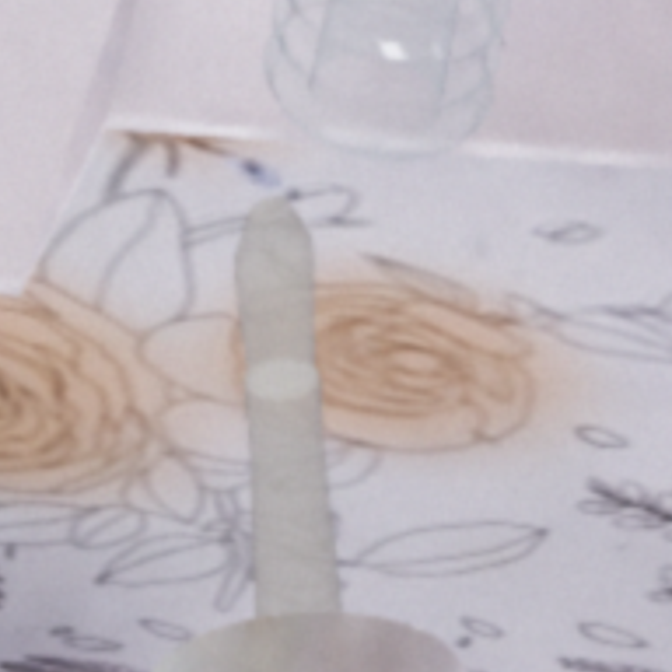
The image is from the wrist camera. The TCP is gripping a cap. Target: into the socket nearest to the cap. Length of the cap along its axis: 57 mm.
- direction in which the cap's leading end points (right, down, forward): [-0.08, -0.93, 0.35]
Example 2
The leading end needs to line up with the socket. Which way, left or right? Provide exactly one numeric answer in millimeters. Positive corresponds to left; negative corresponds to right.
-4.0
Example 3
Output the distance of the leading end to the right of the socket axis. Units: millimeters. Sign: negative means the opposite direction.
-4.0
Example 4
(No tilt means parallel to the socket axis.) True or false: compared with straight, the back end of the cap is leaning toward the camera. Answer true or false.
true
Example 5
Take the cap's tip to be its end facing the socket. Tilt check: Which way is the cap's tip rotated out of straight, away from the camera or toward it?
The tip is rotated 3° away from the camera.
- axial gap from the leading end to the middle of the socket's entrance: 4.3 mm
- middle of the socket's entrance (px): (374,98)
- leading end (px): (269,209)
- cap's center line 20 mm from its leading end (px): (294,558)
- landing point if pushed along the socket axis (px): (284,137)
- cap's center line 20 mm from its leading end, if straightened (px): (196,557)
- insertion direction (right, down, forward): [0.16, -0.93, 0.33]
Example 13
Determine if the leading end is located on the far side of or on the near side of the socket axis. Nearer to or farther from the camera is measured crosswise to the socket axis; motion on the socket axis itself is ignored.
far side
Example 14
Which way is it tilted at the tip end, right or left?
left
